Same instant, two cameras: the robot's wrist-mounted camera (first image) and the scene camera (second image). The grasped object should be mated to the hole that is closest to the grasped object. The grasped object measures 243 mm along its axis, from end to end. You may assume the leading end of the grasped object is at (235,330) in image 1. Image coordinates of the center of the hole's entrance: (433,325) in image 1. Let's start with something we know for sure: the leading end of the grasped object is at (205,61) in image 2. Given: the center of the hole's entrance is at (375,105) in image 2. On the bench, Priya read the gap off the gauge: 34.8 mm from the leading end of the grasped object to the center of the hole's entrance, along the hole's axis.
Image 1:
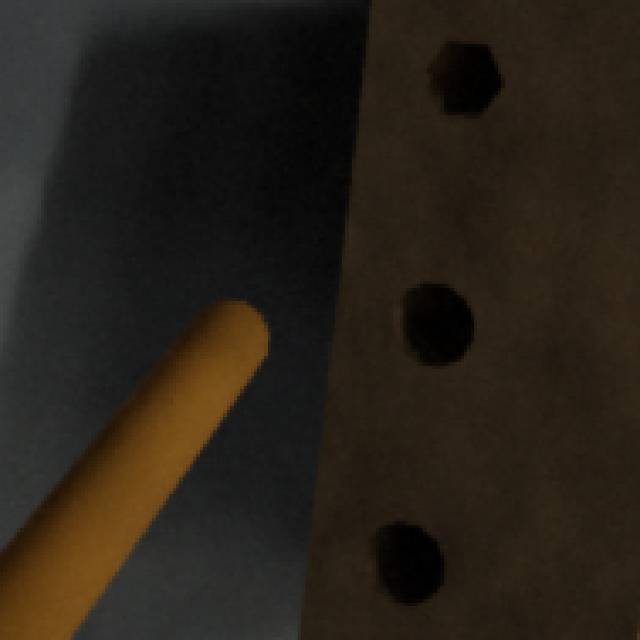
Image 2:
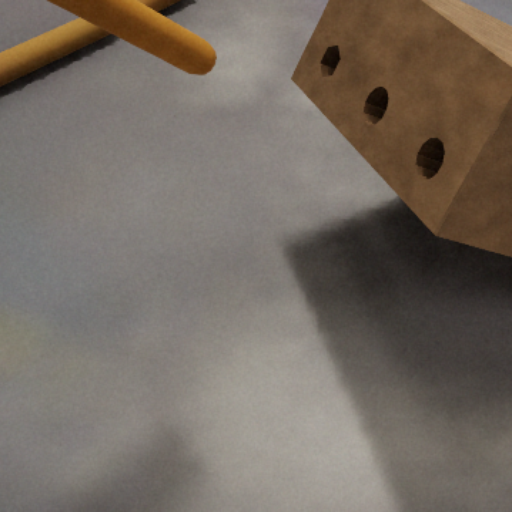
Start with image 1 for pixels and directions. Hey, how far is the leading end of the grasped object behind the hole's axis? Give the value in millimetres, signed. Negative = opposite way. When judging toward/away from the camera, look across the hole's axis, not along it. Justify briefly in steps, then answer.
Image 1: leading end at (235,330), hole at (433,325)
Image 2: leading end at (205,61), hole at (375,105)
Let g be the gap along the axis, d the offset away from image 1's camera, and s the offset downward in image 1
s ≈ -4.0 mm
In image 1 it looks 15.1 mm out along the axis: 0.37 g + 0.93 d + 0.02 s = 15.1
In image 2 it looks 30.9 mm out along the axis: 0.83 g - 0.1 d - 0.55 s = 30.9
Solving: g = 34.9 mm, d = 2.4 mm
Answer: +2.4

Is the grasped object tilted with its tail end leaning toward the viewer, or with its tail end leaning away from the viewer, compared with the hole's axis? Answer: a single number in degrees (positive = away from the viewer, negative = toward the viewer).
-5

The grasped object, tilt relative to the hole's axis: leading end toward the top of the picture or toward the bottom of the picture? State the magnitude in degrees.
up, 16 deg
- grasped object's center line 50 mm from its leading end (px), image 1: (25,608)
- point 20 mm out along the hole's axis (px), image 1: (348,349)
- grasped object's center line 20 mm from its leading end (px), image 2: (116,12)
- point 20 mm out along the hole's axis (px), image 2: (290,73)
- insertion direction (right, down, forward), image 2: [0.74, 0.20, 0.64]
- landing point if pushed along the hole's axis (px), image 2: (361,117)
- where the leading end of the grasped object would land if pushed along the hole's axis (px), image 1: (396,290)

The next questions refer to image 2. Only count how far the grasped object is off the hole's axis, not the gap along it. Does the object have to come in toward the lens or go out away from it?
in

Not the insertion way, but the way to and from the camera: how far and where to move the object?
3.5 mm closer to the camera

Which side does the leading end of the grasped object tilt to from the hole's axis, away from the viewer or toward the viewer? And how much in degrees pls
away, 15 deg

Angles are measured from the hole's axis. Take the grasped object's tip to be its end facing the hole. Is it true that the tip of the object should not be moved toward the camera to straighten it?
No
